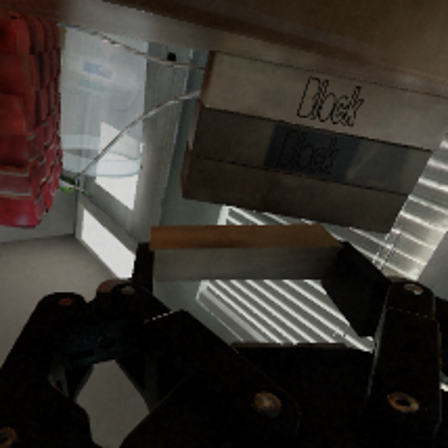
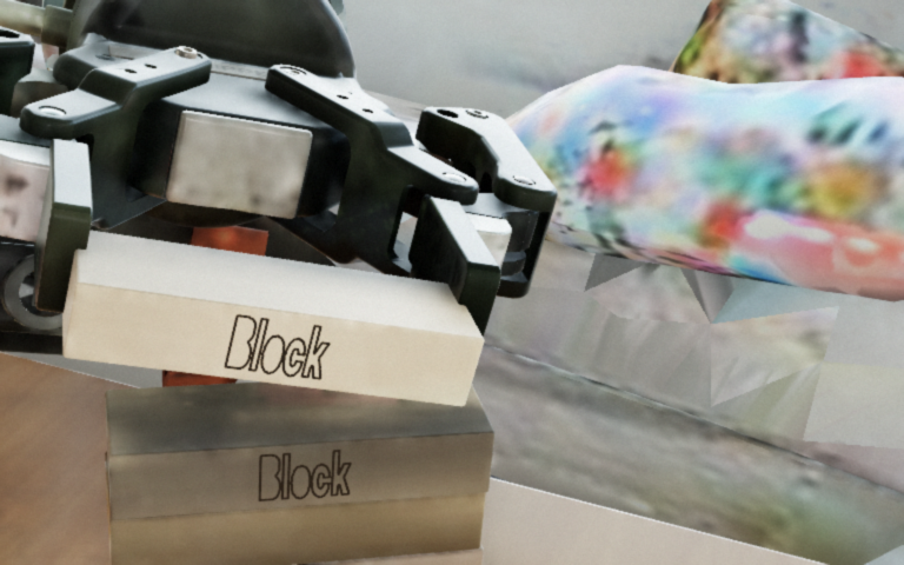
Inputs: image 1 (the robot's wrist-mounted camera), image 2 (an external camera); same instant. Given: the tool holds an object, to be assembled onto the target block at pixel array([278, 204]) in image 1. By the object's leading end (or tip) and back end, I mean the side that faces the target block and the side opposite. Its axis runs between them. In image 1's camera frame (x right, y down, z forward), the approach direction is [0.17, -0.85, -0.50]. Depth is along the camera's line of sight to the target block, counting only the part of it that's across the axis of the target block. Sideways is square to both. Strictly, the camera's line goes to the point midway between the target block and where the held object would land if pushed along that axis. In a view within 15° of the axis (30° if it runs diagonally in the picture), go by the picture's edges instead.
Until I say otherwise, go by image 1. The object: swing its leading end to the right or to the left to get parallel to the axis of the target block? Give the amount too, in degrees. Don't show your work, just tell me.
right, 11°

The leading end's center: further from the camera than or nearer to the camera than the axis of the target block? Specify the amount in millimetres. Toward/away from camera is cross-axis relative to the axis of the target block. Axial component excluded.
further, 4.1 mm

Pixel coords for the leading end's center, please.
[240, 235]

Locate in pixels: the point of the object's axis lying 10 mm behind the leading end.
[238, 257]

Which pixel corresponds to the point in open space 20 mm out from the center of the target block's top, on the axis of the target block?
[261, 251]

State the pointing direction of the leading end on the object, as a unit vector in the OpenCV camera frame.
[-0.02, -0.88, -0.47]

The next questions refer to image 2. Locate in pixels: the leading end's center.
[264, 353]

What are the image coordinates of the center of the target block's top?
[299, 410]

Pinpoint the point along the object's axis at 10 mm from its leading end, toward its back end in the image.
[275, 306]

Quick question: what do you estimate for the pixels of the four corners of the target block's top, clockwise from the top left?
[103, 388], [467, 369], [497, 433], [108, 457]

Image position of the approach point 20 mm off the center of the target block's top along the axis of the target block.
[302, 322]

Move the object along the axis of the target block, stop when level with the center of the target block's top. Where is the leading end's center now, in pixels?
[262, 432]

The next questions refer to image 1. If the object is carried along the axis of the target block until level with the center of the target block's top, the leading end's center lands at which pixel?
[253, 194]

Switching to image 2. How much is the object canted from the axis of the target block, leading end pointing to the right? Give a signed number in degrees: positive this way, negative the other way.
-11
